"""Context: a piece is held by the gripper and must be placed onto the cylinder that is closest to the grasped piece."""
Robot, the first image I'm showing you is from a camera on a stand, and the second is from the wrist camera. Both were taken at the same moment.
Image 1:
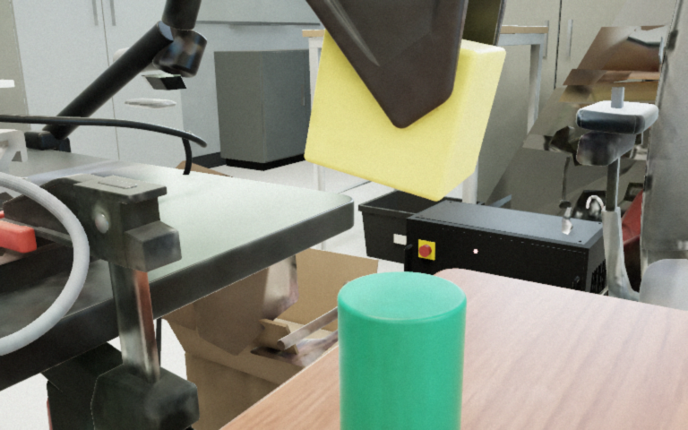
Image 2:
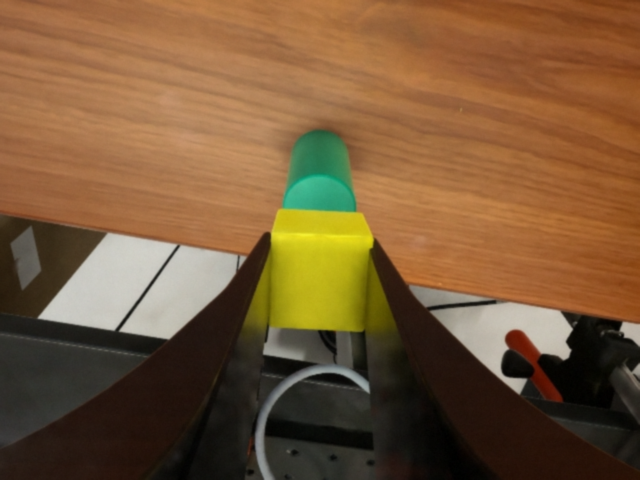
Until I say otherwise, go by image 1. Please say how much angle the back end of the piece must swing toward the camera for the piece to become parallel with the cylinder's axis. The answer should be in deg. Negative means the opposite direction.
-4
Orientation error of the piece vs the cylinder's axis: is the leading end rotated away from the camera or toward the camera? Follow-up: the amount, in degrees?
4 degrees away
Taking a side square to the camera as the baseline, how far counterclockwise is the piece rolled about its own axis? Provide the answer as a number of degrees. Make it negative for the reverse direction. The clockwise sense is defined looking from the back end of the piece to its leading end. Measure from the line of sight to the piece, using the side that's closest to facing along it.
-18
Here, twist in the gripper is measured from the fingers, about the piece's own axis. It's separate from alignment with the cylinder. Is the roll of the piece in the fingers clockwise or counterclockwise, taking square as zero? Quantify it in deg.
1 degree clockwise
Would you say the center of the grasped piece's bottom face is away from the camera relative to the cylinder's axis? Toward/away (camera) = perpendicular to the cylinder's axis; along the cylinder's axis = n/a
yes
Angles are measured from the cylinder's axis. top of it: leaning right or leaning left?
right
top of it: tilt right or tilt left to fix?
left
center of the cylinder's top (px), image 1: (401, 292)
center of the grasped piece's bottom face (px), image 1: (392, 168)
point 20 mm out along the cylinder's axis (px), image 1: (402, 208)
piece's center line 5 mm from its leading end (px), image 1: (397, 146)
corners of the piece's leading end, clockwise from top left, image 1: (300, 161), (356, 141), (475, 175), (438, 204)
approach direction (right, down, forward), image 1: [0.02, 0.96, 0.27]
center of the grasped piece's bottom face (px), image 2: (318, 252)
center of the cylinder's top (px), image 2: (319, 209)
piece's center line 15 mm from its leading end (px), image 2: (318, 267)
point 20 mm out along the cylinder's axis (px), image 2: (319, 233)
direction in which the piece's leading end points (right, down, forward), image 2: [0.00, -0.30, 0.95]
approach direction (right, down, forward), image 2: [0.01, -0.50, 0.87]
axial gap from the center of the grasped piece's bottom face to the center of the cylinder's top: 29 mm
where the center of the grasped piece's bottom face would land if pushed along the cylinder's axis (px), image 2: (318, 214)
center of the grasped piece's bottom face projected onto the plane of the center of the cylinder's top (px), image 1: (391, 291)
